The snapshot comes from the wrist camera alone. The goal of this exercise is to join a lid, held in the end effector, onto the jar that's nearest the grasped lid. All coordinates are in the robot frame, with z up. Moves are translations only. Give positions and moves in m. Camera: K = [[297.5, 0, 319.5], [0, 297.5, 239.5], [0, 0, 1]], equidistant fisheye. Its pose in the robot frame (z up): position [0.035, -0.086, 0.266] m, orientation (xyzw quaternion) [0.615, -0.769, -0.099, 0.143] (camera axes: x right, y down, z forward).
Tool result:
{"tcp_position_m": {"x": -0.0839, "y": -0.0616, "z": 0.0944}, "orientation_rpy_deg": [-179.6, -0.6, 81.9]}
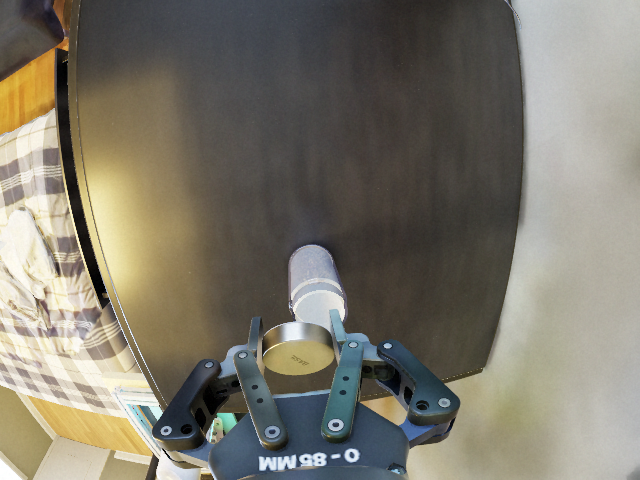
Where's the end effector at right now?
{"x": -0.0839, "y": -0.0616, "z": 0.0944}

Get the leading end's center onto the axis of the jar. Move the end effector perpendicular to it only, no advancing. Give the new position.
{"x": -0.0831, "y": -0.0792, "z": 0.0944}
